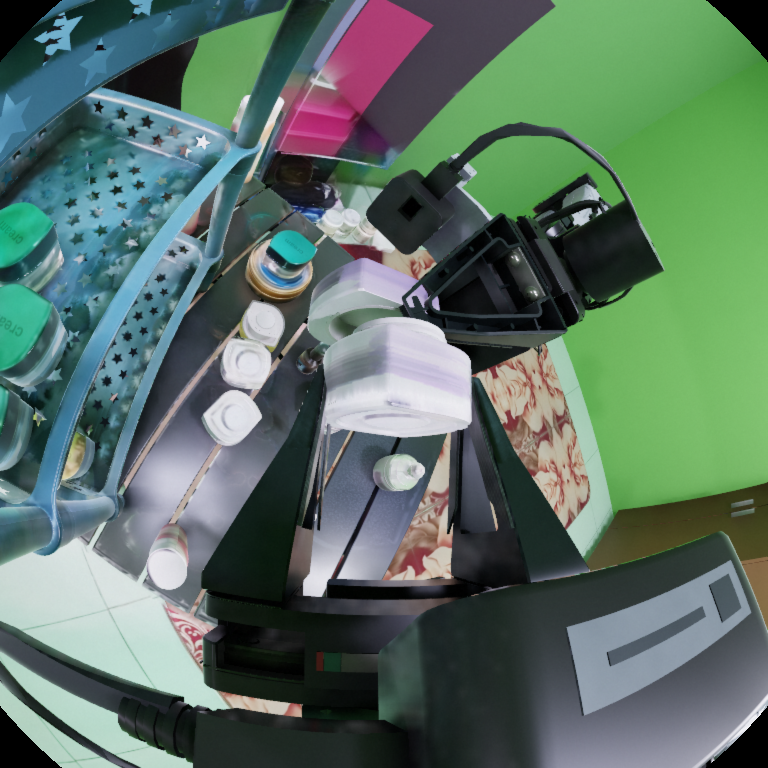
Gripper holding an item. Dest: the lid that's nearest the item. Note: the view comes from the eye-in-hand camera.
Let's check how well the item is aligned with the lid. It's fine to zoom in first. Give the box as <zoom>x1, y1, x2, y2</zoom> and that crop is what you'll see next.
<zoom>300, 160, 600, 460</zoom>
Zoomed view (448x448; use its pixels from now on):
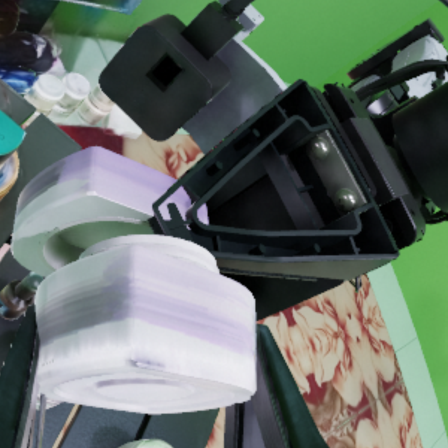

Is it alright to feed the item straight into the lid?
No. Move the item 9.6 mm left and 8.3 mm away from the camera. Then guide it straight in.

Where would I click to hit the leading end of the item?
[147, 267]

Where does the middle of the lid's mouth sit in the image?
[111, 256]

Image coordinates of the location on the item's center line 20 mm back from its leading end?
[145, 342]

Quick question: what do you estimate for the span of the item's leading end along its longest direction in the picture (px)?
138

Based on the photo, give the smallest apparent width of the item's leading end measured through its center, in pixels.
58

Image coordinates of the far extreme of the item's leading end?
[144, 293]

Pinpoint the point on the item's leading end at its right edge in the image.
[215, 270]

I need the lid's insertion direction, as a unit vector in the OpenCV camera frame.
[0.01, -0.95, 0.31]

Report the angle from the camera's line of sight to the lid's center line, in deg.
63

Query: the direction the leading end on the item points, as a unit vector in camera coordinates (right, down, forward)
[0.03, -0.95, 0.30]

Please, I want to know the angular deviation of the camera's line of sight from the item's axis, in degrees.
65

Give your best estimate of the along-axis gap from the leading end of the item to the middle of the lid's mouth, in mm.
7.2

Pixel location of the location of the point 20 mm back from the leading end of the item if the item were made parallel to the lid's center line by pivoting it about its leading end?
[147, 341]

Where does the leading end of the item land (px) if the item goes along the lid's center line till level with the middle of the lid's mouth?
[147, 242]
